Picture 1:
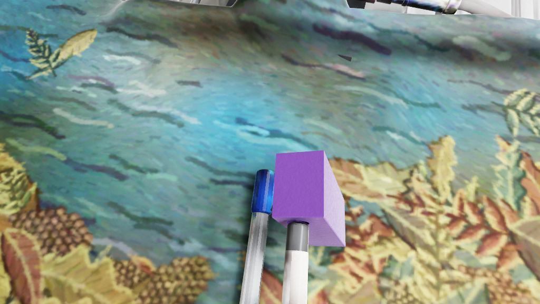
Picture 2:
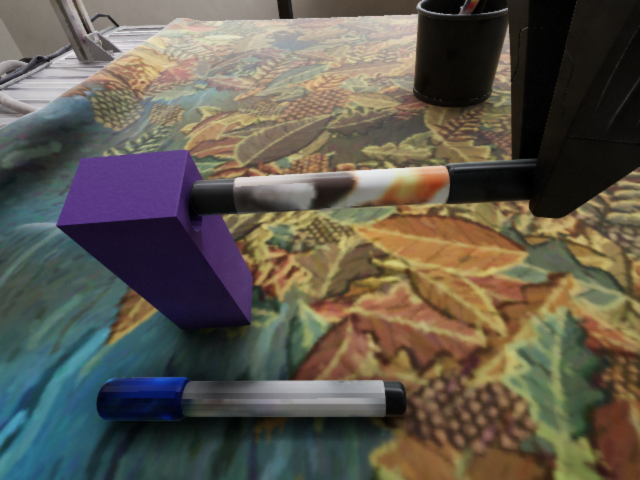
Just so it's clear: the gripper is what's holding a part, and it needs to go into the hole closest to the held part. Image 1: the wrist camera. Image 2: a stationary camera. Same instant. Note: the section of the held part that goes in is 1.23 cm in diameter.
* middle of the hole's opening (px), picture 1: (297, 222)
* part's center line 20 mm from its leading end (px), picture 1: (296, 261)
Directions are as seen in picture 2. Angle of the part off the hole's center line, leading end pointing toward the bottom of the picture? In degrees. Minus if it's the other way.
-1.3
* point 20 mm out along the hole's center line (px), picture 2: (252, 208)
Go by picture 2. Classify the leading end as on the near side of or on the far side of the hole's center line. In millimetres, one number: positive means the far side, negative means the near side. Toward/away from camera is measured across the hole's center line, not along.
-3
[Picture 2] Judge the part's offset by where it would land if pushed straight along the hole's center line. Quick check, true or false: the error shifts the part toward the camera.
True
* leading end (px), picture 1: (298, 223)
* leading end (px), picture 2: (194, 198)
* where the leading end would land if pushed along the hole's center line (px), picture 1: (298, 220)
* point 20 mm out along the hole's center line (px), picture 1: (296, 260)
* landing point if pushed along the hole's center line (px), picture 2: (190, 198)
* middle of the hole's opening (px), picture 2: (195, 212)
